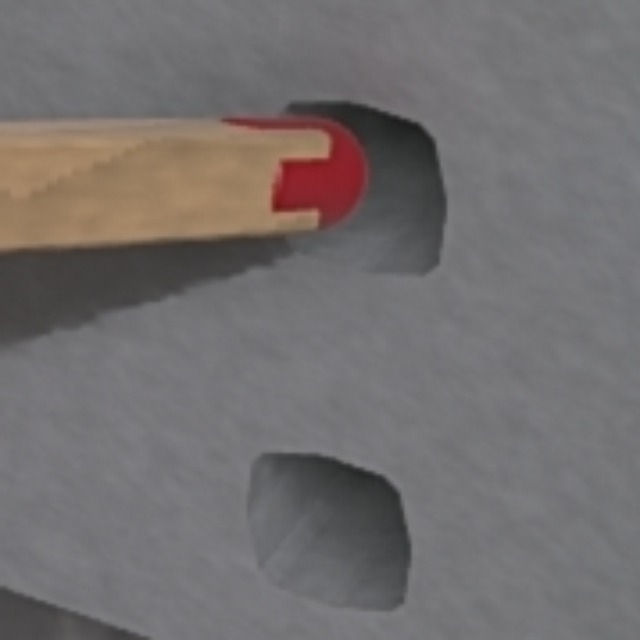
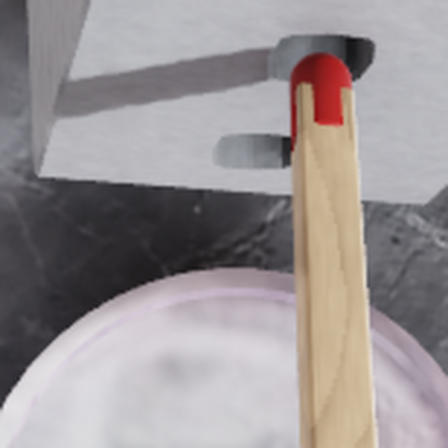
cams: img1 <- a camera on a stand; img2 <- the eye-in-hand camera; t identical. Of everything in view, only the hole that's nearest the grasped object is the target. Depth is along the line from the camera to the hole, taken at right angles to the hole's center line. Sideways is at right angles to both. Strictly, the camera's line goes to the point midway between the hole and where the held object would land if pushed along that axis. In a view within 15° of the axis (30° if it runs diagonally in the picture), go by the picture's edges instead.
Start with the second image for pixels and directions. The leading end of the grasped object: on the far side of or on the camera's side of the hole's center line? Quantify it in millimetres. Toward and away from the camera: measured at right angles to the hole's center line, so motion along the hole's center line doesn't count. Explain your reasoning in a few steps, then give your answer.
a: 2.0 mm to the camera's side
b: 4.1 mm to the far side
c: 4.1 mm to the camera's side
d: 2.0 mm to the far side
The second image: leading end at (319, 64), hole at (321, 59)
The first image: leading end at (338, 172), hole at (358, 189)
Let g be the gap along the axis, d the offset away from the second image's camera, and s the offset to the right in the second image
s ≈ -0.2 mm
In the second image it looks 0.5 mm out along the axis: 0.9 g + 0.44 d = 0.5
In the first image it looks -1.7 mm across the axis (right is positive): 0.78 d + 0.63 s = -1.7
Solving: g = 1.5 mm, d = -2.0 mm
So: a

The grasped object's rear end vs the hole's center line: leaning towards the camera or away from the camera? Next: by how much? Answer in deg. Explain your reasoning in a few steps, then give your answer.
If it were straight, the grasped object would be seen about 64° from end-on
It's seen about 39° from end-on
Its rear end leans 64 - 39 = 25° towards the camera, so its leading end points away from the camera
So: 25° towards

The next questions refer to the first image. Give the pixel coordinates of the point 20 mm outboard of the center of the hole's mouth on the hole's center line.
(223, 338)

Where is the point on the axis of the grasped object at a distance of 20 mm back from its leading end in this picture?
(176, 179)

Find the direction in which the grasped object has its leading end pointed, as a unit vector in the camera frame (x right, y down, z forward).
[0.56, -0.10, 0.82]

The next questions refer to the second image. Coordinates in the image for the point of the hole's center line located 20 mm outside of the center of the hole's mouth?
(330, 226)

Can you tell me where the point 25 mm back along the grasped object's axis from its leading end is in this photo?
(327, 222)

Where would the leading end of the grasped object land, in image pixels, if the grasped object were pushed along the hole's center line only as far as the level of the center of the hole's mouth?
(318, 52)

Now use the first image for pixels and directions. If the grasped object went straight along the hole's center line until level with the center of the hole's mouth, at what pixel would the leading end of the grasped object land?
(347, 162)

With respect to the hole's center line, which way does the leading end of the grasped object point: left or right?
Right

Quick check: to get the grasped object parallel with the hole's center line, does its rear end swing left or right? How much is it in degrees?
20° right
